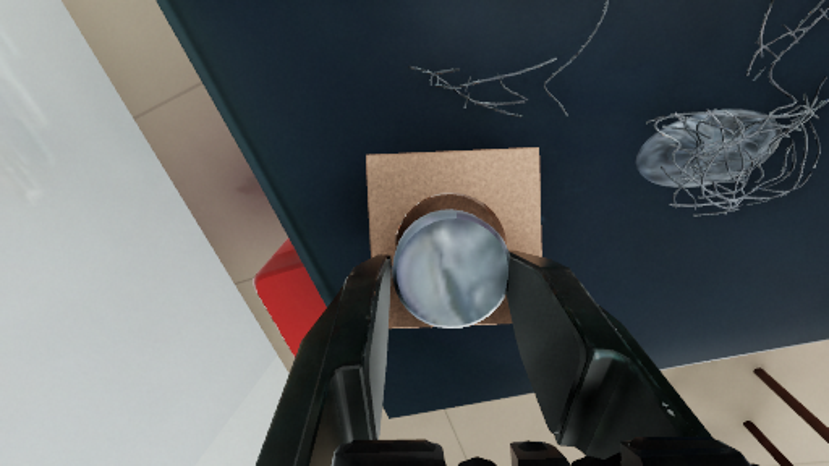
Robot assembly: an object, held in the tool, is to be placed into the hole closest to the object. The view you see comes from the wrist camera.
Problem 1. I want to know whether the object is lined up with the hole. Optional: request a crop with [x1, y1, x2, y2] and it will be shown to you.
[320, 150, 550, 380]
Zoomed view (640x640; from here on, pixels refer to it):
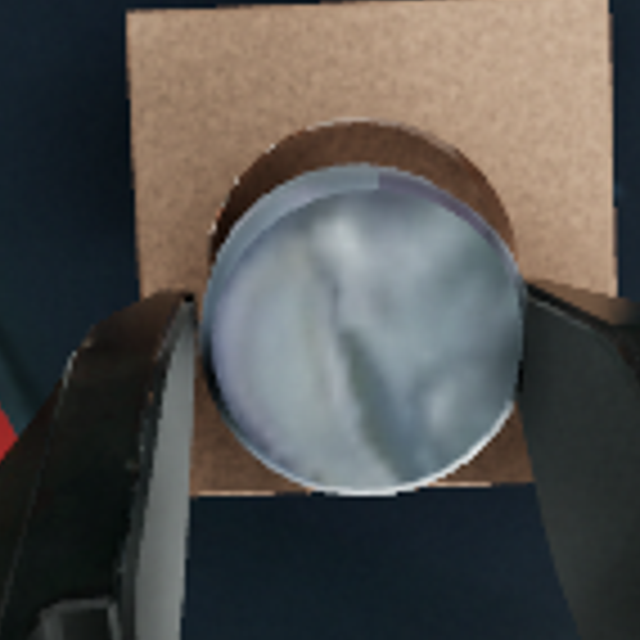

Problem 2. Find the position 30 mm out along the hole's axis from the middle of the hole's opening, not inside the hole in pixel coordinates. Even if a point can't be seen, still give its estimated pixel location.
(396, 307)

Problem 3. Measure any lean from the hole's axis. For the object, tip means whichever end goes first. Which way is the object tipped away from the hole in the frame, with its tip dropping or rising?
rising

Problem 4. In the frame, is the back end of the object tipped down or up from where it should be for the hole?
down

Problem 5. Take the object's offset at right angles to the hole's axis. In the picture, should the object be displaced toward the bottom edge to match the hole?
No

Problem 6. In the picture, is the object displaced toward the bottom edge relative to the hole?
Yes

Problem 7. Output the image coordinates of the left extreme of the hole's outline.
(204, 275)

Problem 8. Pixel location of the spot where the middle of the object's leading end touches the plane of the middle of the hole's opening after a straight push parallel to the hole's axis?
(351, 306)

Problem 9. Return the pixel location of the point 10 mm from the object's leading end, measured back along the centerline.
(364, 335)

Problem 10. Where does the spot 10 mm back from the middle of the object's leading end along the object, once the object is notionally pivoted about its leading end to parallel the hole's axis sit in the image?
(364, 324)

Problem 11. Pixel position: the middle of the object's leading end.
(355, 312)

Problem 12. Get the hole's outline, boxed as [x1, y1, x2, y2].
[206, 118, 518, 429]

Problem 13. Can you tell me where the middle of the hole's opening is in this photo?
(362, 275)

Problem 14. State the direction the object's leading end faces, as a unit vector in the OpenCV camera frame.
[0.00, -0.17, 0.99]

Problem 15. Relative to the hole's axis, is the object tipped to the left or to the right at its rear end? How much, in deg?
0 deg
